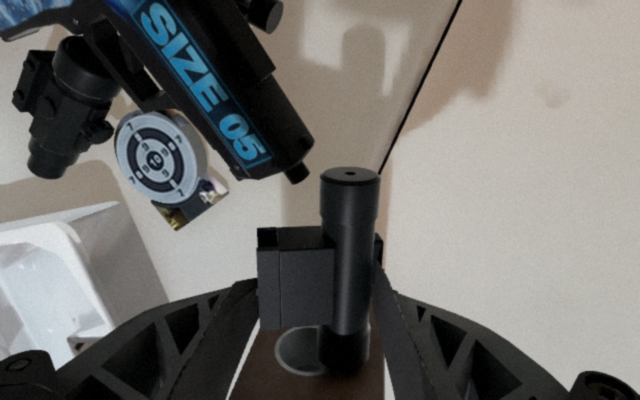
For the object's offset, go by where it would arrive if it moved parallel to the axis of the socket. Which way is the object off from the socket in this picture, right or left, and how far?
Right, 11.6 mm
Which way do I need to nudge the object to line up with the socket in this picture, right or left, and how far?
Left, 11.6 mm
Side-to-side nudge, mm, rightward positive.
-11.6 mm
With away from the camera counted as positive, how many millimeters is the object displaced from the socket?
-4.1 mm
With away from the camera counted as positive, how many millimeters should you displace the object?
4.1 mm
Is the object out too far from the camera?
No
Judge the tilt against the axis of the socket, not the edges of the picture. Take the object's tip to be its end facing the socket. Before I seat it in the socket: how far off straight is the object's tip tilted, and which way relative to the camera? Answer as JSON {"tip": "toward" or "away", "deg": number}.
{"tip": "toward", "deg": 2}
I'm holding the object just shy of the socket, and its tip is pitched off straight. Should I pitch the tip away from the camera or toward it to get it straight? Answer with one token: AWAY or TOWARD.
AWAY
